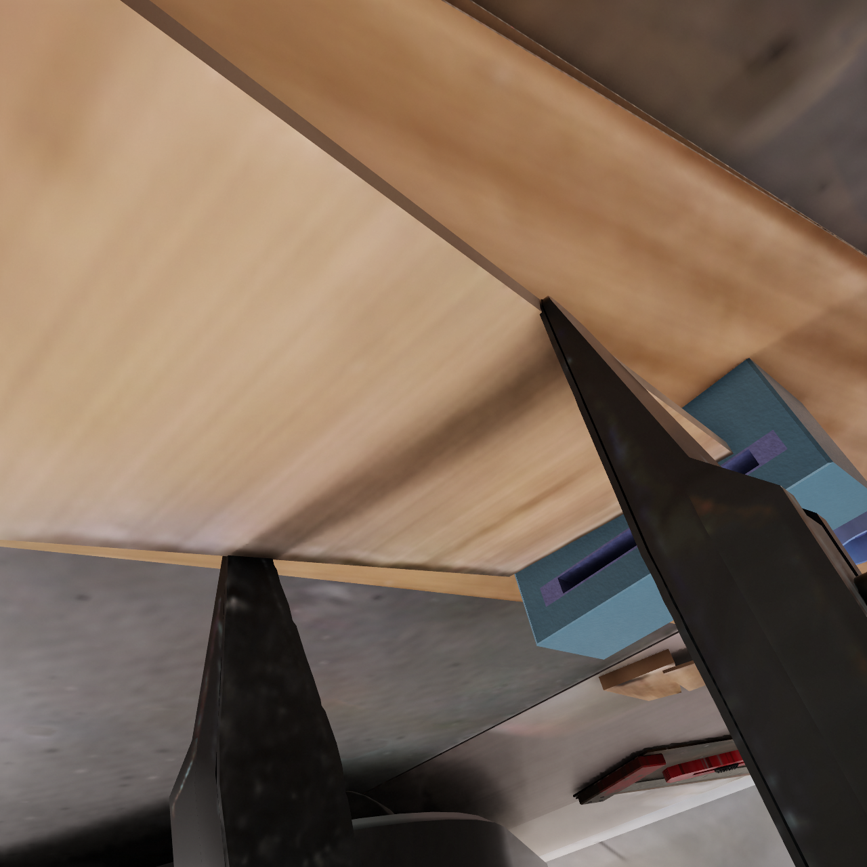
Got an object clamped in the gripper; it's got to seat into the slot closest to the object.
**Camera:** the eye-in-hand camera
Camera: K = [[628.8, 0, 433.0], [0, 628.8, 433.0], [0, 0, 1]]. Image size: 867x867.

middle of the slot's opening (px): (648, 527)
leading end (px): (608, 515)
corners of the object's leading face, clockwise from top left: (505, 566), (726, 442), (733, 453), (509, 576)
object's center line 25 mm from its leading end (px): (560, 501)
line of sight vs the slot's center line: 34.5°
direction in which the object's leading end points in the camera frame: [0.61, 0.22, 0.76]
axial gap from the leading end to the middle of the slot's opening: 24 mm
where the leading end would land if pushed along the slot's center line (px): (663, 538)
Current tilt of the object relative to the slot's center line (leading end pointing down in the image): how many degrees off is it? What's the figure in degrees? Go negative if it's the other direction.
-2.8
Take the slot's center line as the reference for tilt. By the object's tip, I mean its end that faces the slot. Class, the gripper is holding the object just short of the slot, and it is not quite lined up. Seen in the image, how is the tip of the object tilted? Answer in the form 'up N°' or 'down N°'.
up 2.8°
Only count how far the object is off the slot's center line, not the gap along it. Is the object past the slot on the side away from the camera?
No
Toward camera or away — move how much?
5 mm away from the camera.
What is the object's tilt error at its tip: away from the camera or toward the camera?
The tip is off by 14.4° away from the camera.
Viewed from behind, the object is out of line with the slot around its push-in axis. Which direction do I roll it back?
Counterclockwise
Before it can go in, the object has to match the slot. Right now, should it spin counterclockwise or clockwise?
counterclockwise
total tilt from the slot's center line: 14.7°
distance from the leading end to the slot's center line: 6 mm
